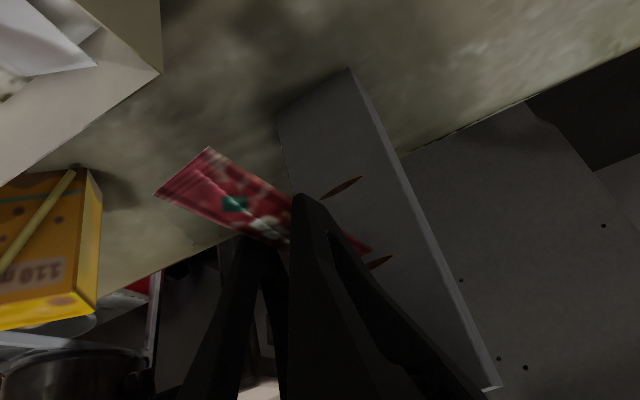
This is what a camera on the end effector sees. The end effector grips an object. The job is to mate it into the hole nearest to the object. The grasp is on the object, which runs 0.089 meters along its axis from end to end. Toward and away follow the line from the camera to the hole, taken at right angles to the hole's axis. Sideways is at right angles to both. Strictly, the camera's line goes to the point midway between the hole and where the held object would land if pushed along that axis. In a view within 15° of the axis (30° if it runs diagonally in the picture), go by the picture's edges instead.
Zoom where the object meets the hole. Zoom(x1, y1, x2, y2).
zoom(150, 90, 440, 380)
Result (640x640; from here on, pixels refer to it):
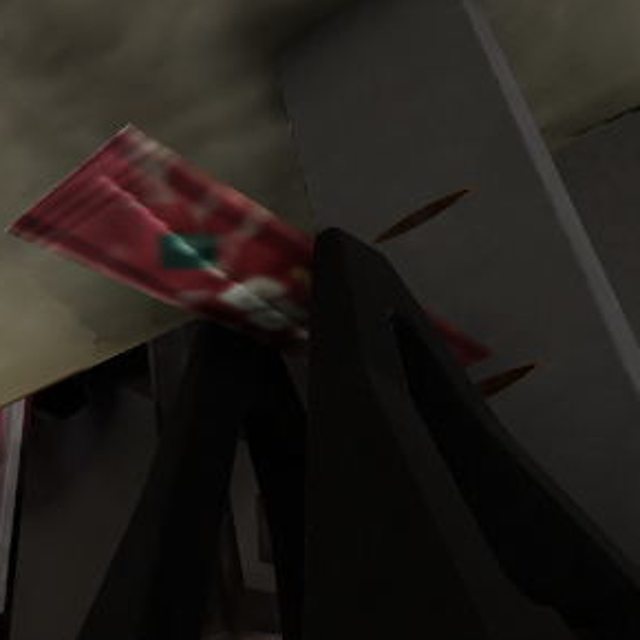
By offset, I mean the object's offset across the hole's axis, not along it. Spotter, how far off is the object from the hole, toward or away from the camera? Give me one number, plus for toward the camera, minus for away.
-2.6 mm
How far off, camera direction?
2.6 mm too far from the camera.
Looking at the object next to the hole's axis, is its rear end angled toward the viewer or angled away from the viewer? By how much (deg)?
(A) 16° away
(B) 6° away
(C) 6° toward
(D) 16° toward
B
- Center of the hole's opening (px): x=478, y=392
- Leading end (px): x=444, y=377
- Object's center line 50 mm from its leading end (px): x=271, y=288
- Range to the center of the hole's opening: 17.9 cm
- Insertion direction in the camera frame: [0.51, 0.36, 0.78]
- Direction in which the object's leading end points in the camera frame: [0.58, 0.38, 0.72]
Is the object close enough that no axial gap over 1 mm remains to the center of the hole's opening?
No
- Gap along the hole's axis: 10.1 mm
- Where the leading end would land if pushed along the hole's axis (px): x=466, y=390
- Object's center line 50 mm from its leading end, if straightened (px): x=293, y=296
